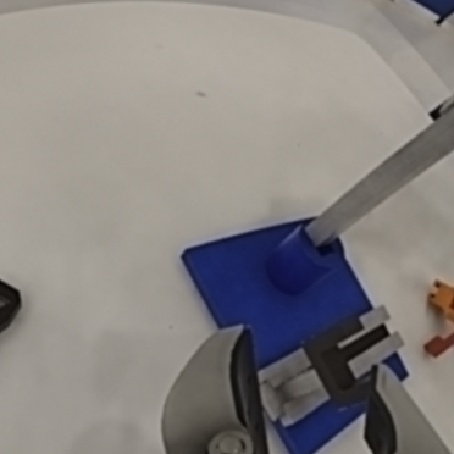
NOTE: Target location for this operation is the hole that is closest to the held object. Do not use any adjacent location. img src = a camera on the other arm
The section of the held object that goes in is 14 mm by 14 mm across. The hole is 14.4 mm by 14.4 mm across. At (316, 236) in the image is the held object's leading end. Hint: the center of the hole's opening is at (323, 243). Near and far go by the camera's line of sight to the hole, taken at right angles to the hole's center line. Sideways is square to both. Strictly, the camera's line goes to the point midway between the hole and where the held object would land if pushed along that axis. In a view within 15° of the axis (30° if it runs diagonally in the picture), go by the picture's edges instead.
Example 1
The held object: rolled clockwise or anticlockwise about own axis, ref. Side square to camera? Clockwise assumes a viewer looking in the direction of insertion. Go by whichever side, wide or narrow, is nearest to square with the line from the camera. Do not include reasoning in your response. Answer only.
clockwise

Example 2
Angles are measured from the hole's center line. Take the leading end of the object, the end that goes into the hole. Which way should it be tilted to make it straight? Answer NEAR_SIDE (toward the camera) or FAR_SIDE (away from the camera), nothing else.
FAR_SIDE

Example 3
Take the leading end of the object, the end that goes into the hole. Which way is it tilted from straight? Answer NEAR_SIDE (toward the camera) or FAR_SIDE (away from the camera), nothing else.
NEAR_SIDE

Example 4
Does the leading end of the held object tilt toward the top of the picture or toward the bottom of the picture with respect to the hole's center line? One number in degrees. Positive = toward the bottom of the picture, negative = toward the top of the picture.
0

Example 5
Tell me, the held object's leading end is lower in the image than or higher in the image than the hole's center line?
higher

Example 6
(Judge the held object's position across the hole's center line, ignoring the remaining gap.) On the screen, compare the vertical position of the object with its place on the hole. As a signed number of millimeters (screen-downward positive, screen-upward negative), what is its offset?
-6 mm

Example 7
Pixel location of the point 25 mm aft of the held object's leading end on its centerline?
(342, 214)

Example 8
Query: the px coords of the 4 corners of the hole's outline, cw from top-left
(309, 235), (324, 231), (336, 251), (321, 256)

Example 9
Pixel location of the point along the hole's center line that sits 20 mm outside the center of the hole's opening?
(343, 227)

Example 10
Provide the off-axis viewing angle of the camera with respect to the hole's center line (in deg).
51°

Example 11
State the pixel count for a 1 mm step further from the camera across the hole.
1.0

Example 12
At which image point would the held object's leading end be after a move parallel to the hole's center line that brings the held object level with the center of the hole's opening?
(316, 237)

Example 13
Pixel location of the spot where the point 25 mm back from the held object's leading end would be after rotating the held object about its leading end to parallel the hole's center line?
(342, 215)

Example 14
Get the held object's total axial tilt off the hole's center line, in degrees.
2°
